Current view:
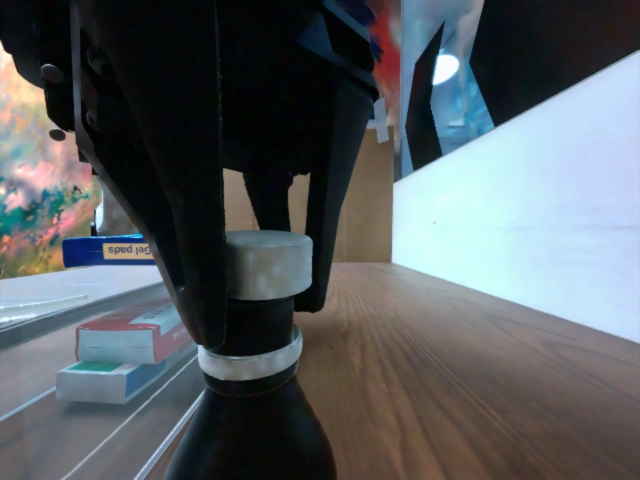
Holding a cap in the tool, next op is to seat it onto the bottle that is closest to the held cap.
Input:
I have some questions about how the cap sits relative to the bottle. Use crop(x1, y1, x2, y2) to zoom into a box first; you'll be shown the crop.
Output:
crop(170, 180, 360, 370)
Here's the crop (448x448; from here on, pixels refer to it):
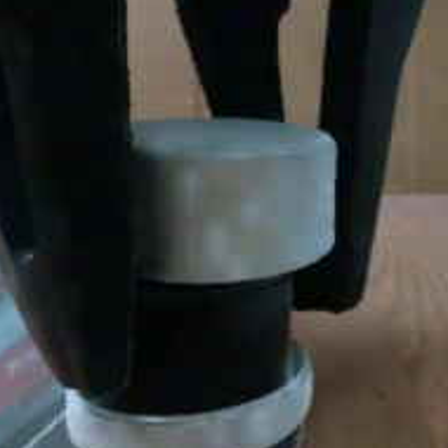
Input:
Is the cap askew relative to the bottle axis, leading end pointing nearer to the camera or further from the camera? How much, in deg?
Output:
further, 8°
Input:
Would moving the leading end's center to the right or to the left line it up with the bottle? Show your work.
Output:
Leading end at (216, 236), bottle at (195, 271)
Gap along the axis ≈ 4.4 mm
Pushed straight on, it lands at (216, 270)
Its miss has a component of 21.5 px to the right
Scale that way ≈ 7.95 px/mm
Offset = 21.5 / 7.95 = 2.7 mm
=> left
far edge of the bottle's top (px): (196, 250)
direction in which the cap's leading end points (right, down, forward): [-0.05, 0.99, 0.16]
